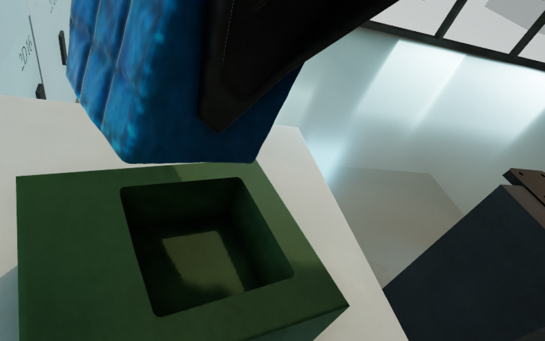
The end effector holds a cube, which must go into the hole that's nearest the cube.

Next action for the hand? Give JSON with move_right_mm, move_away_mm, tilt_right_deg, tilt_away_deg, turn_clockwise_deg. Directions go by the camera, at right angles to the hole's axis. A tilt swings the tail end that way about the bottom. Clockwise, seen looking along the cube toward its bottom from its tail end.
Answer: {"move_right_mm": 25.6, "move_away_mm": -20.6, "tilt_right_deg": -10, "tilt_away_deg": -13, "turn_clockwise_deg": 10}
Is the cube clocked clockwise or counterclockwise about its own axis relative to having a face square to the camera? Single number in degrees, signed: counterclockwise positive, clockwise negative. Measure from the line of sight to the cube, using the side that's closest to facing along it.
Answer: 33
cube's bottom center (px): [161, 123]
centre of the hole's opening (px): [205, 232]
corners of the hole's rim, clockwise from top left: [117, 187], [239, 175], [299, 279], [152, 319]
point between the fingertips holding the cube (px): [165, 82]
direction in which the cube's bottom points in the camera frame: [-0.40, 0.75, 0.52]
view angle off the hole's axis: 40 degrees
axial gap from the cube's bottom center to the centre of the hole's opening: 37.2 mm
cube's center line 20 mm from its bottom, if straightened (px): [166, 74]
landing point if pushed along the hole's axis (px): [156, 190]
